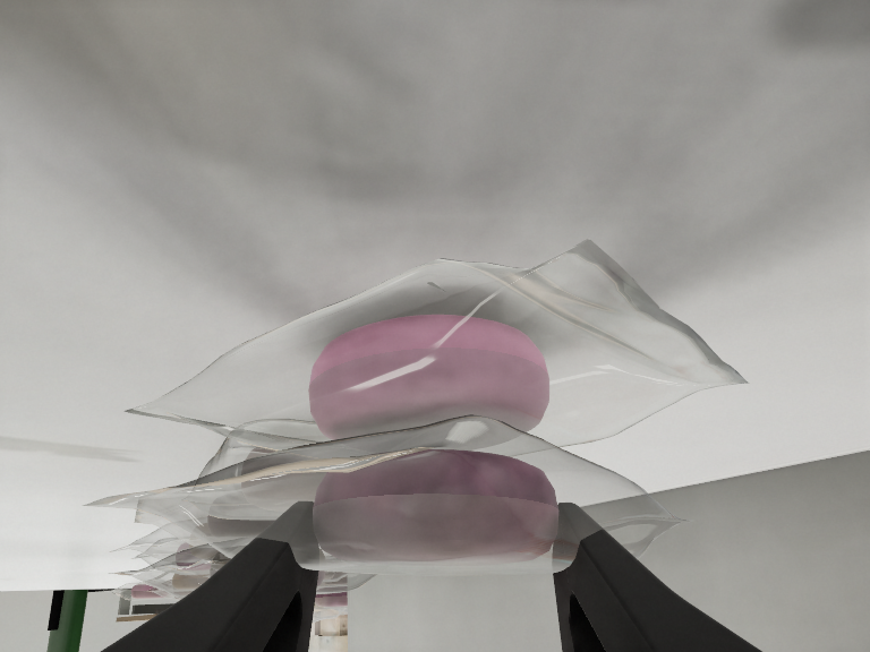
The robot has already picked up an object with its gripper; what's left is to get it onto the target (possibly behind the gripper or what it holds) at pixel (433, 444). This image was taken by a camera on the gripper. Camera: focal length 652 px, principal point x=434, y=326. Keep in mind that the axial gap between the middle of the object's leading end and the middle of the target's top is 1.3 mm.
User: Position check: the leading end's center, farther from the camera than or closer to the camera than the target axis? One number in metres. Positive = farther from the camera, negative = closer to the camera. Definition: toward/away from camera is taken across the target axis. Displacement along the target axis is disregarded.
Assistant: 0.0066
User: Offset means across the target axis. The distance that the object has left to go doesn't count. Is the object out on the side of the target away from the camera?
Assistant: Yes
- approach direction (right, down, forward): [-0.05, -0.92, 0.40]
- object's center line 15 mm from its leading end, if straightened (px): x=441, y=548
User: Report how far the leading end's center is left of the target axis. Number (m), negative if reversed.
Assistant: -0.0006
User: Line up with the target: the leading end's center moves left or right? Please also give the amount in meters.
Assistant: left, 0.0006 m
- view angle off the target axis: 76.9 deg
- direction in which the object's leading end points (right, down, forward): [0.00, -0.92, 0.40]
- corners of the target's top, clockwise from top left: x=224, y=448, x=459, y=378, x=625, y=440, x=418, y=481
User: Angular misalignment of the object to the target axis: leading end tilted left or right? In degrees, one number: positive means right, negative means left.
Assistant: 3.1
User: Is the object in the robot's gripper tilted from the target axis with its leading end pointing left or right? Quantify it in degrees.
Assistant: right, 3.1 deg
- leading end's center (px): x=437, y=460
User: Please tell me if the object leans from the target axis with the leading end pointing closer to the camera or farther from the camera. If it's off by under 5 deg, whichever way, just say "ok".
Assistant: ok
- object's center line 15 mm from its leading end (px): x=436, y=548
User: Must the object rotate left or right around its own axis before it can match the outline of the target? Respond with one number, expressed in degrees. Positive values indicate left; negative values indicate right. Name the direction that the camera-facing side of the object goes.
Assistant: 2.0
